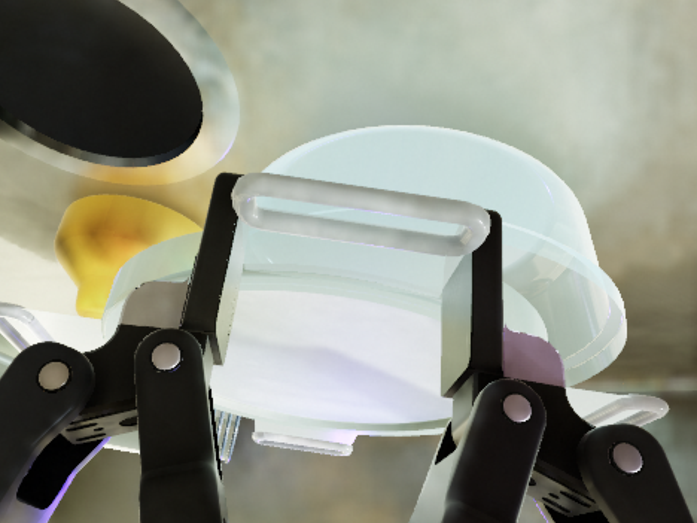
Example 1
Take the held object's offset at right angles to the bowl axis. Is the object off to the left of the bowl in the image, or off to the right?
It's off to the left.

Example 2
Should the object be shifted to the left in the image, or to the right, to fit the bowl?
It should be shifted to the right.

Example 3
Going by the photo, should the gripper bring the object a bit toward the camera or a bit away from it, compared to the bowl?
A bit toward the camera, 5.1 mm.

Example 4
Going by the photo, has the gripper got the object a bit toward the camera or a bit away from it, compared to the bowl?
A bit away from the camera, 5.1 mm.

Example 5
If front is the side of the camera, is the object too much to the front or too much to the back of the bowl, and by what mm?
Too much to the back, 5.1 mm.
